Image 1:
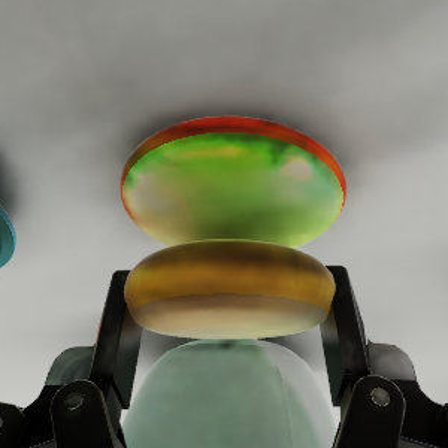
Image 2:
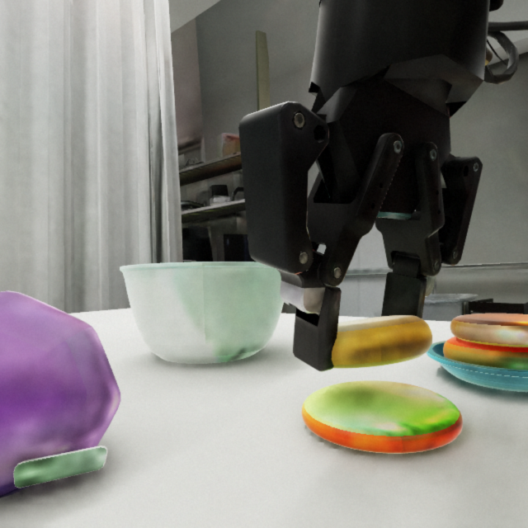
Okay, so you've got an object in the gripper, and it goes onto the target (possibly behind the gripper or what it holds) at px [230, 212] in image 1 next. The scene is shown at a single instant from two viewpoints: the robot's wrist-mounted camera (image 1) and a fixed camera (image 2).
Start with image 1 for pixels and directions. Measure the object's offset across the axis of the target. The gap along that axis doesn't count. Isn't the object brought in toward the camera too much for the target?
No

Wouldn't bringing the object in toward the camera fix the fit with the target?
Yes

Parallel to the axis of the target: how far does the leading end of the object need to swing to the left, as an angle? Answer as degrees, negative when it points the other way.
-1

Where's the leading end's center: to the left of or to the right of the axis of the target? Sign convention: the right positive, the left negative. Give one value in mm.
1.2

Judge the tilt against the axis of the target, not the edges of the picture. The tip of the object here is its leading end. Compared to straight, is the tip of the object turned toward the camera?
Yes

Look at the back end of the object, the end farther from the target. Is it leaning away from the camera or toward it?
Away
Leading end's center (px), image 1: [231, 267]
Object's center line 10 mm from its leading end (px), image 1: [231, 297]
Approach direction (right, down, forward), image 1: [0.03, -0.87, 0.50]
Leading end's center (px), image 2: [366, 360]
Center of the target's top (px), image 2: [377, 399]
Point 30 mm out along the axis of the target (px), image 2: [375, 337]
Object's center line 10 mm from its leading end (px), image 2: [363, 339]
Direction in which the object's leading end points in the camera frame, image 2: [0.12, 0.98, -0.15]
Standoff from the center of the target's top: 18.3 mm
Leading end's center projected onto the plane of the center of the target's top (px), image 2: [368, 397]
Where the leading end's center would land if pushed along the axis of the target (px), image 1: [233, 221]

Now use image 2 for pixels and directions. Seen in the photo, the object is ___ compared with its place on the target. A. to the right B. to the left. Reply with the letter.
B

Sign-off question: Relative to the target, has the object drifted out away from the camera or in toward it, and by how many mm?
Out away from the camera, 2.5 mm

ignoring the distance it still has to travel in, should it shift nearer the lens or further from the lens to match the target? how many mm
nearer the lens, 2.5 mm
